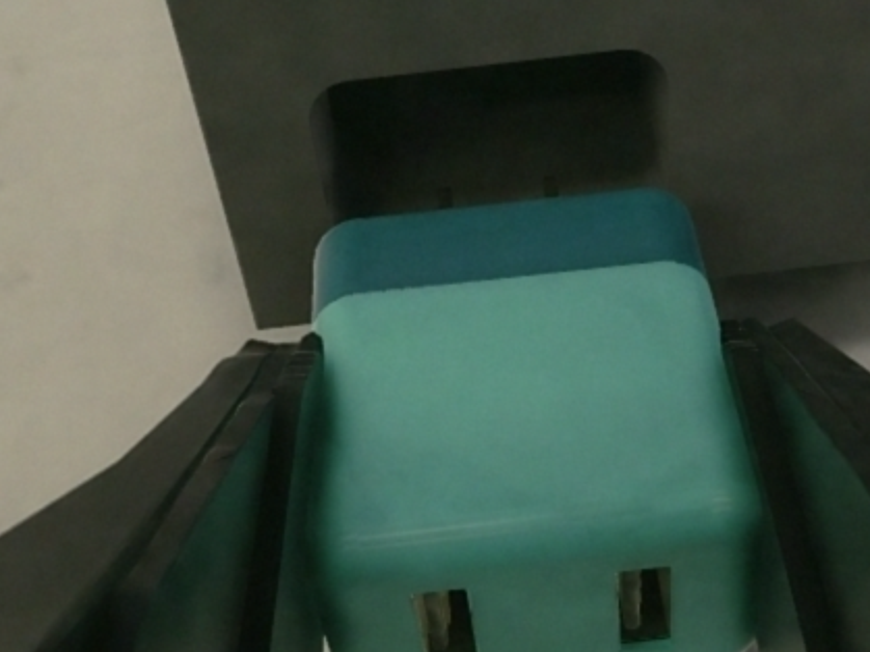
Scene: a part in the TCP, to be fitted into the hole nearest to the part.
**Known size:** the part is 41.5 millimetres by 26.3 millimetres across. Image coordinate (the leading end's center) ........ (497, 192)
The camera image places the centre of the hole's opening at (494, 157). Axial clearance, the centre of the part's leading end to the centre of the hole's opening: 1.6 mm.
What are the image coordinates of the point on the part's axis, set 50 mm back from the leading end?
(533, 519)
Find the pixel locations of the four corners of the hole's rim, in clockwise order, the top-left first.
(301, 86), (668, 44), (668, 222), (338, 260)
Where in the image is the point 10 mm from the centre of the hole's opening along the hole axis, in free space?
(501, 211)
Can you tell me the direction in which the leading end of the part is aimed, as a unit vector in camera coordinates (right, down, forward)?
[-0.07, -0.67, 0.74]
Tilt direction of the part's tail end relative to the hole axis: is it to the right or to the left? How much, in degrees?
left, 1°
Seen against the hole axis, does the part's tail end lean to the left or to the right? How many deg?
left, 1°
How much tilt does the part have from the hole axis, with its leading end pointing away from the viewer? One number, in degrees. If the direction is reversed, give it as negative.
0
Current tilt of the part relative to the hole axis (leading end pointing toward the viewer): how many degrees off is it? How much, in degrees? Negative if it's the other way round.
0
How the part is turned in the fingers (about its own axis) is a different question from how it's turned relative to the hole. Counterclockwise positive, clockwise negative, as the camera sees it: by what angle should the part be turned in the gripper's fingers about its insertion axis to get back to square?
-2°
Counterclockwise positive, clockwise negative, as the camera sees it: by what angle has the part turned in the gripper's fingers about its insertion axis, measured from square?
2°
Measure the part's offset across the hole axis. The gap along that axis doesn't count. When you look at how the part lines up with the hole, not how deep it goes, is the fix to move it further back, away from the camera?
No
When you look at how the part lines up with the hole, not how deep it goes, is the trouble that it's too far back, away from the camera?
Yes
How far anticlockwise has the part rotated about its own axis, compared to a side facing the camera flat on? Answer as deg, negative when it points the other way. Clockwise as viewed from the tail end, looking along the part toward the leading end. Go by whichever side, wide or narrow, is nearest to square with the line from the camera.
0
